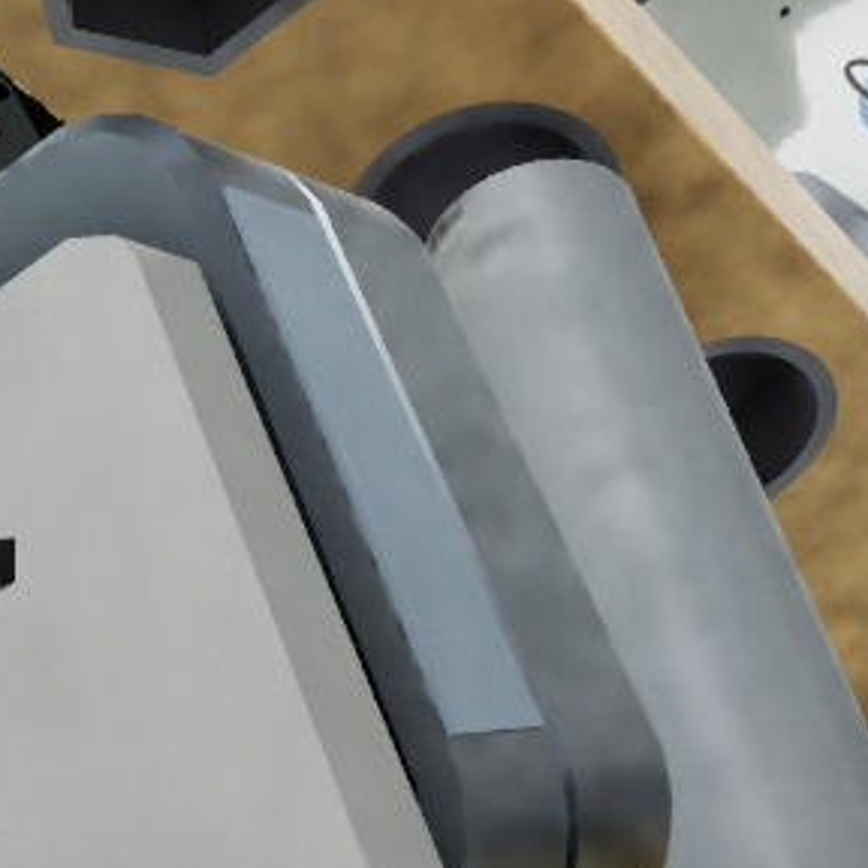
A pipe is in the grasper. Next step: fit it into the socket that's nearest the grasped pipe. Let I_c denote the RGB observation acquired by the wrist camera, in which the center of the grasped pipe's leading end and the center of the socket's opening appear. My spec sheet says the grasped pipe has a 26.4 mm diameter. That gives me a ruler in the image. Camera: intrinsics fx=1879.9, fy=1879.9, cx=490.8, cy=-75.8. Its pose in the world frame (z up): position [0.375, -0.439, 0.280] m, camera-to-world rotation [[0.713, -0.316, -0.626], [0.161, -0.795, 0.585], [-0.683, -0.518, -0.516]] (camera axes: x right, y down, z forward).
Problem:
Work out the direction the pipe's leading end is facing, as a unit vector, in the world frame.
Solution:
[-0.45, 0.88, 0.13]
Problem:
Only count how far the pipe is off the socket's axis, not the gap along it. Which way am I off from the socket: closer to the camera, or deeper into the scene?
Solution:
Closer to the camera.
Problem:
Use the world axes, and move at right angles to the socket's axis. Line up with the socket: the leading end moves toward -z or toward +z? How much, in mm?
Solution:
0.1 mm -z
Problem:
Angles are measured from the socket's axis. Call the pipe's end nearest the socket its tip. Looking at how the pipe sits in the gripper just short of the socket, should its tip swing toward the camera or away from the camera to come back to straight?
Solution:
Its tip should swing 8.8° away from the camera.
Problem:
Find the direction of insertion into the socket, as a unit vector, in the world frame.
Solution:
[-0.53, 0.85, 0.00]
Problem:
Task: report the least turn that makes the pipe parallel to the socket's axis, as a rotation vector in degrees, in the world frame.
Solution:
[-6, -4, 5]
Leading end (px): (530, 235)
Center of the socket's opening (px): (483, 221)
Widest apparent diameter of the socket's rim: 247 px
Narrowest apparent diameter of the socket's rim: 184 px
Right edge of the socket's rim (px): (598, 176)
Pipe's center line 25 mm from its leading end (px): (594, 404)
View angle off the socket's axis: 42.3°
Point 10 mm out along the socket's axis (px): (503, 274)
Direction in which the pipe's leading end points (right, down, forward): [-0.27, -0.62, 0.73]
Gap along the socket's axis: 8.2 mm
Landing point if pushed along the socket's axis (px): (512, 192)
